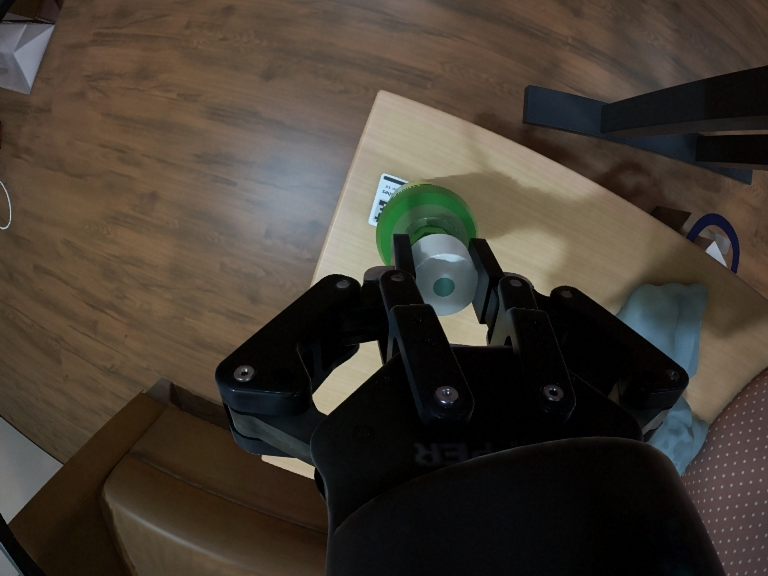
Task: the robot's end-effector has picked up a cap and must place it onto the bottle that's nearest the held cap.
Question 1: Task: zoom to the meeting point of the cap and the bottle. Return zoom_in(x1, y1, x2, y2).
zoom_in(370, 200, 490, 320)
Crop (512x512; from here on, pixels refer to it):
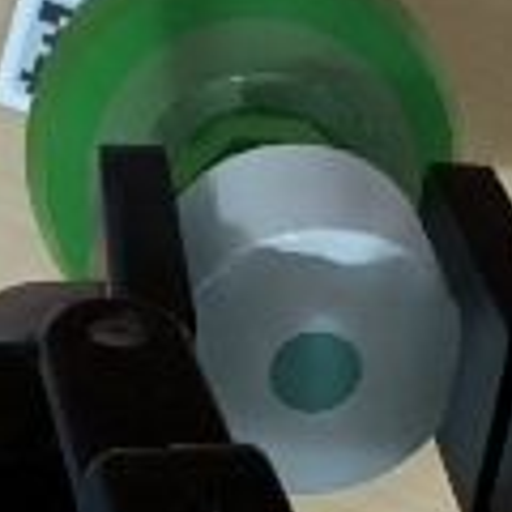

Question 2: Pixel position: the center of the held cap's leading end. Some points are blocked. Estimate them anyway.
(286, 270)

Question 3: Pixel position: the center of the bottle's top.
(273, 238)

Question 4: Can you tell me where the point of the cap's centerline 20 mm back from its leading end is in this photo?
(314, 369)

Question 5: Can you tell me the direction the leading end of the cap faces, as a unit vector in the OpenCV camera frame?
[-0.02, -0.53, 0.85]

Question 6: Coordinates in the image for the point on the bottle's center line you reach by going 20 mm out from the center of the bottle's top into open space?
(287, 280)

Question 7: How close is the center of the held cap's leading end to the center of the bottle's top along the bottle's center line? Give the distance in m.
Unclear from nearly end-on: roughly 0.0010 to 0.0210 m. A side view would settle it.

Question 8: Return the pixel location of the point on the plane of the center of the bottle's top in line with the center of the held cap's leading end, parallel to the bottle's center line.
(276, 242)

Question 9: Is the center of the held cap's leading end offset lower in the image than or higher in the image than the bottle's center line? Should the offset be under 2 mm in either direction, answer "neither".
neither

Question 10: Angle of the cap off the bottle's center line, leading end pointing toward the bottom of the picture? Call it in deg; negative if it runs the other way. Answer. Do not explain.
-15
